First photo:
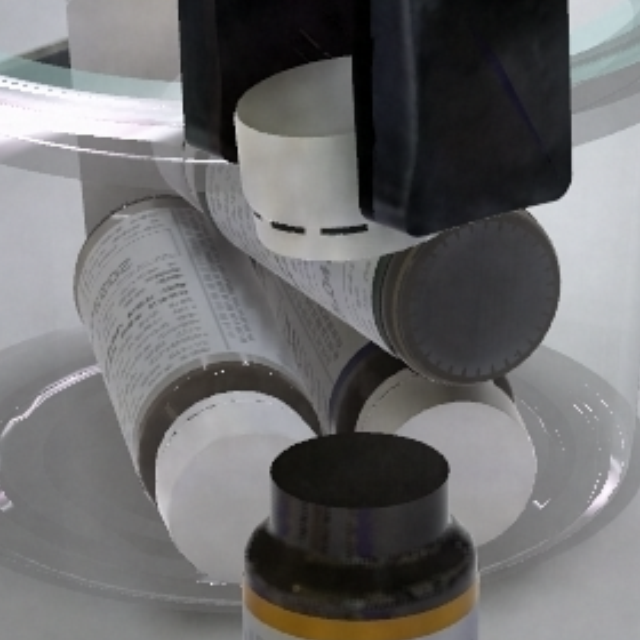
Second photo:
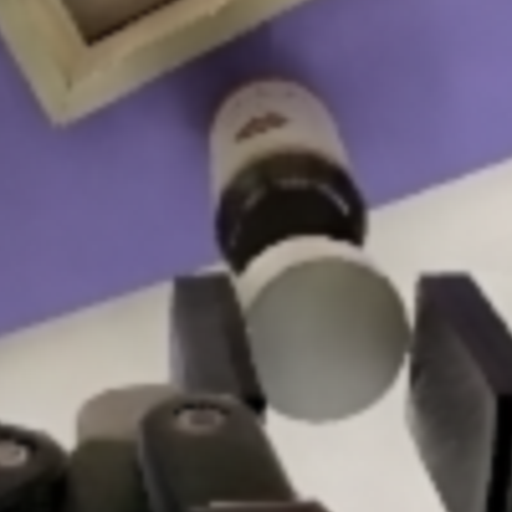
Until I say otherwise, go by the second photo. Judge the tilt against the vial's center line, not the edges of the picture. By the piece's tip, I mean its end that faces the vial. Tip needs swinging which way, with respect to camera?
Toward the camera.
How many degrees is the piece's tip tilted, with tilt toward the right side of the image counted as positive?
-6°
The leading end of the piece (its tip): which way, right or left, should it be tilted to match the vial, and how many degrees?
Right, 6°
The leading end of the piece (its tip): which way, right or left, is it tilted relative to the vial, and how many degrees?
Left, 6°
